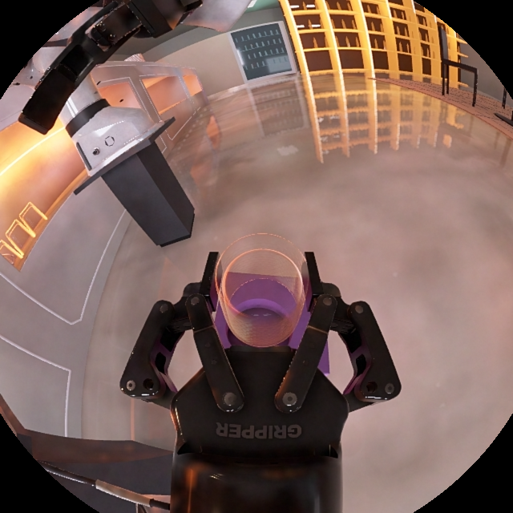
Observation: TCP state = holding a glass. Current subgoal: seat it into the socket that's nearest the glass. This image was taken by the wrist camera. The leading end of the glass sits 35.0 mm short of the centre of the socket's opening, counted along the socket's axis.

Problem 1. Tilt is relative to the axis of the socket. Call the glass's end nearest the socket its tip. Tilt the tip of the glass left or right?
Left

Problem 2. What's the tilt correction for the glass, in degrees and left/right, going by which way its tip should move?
2° left

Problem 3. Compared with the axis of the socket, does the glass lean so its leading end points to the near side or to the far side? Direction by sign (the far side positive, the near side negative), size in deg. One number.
13

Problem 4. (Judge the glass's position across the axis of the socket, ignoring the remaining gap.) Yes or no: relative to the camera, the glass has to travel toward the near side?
Yes

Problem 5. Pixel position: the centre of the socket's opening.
(259, 326)

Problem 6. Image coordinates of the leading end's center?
(262, 310)

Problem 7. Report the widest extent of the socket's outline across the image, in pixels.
67 px

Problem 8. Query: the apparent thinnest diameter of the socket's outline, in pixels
60 px

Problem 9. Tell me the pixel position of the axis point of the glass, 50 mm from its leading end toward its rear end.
(262, 294)

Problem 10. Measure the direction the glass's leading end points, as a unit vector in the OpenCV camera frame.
[0.03, 0.51, 0.86]

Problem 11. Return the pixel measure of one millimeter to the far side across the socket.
0.8
